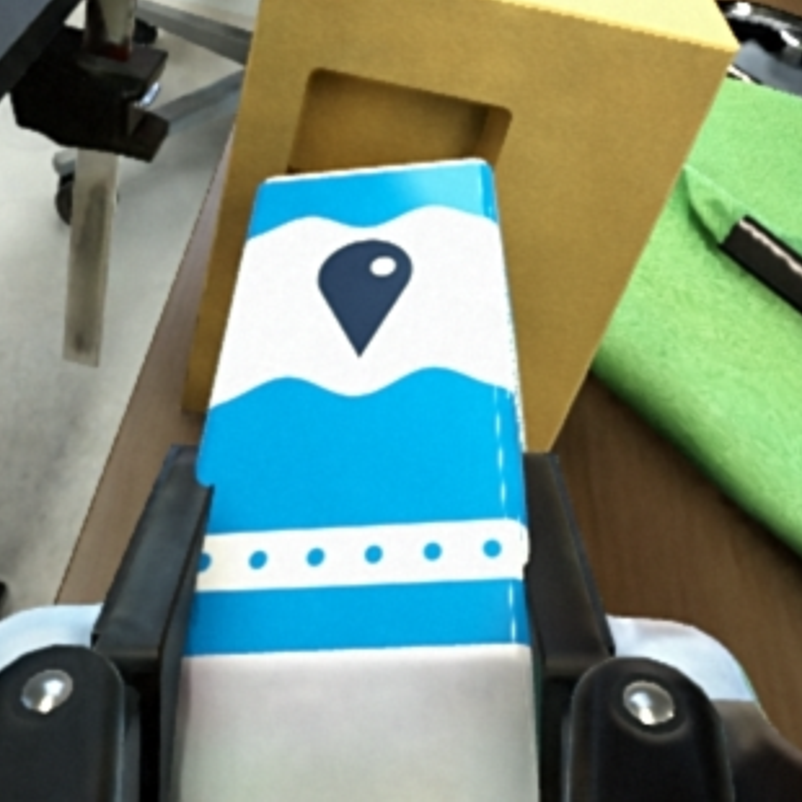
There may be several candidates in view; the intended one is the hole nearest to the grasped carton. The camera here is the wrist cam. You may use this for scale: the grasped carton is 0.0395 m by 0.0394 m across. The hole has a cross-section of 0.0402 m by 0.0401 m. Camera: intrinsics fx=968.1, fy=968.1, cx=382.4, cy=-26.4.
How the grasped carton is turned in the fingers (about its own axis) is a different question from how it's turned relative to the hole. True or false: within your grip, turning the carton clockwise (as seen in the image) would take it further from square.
False
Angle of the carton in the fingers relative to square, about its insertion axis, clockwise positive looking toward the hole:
-10°
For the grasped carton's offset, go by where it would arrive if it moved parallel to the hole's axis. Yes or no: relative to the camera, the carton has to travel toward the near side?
No
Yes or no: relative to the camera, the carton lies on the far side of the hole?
No
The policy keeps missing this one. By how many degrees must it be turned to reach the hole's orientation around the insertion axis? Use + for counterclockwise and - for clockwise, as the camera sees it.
-22°
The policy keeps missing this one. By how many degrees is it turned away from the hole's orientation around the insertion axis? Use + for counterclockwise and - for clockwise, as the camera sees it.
22°
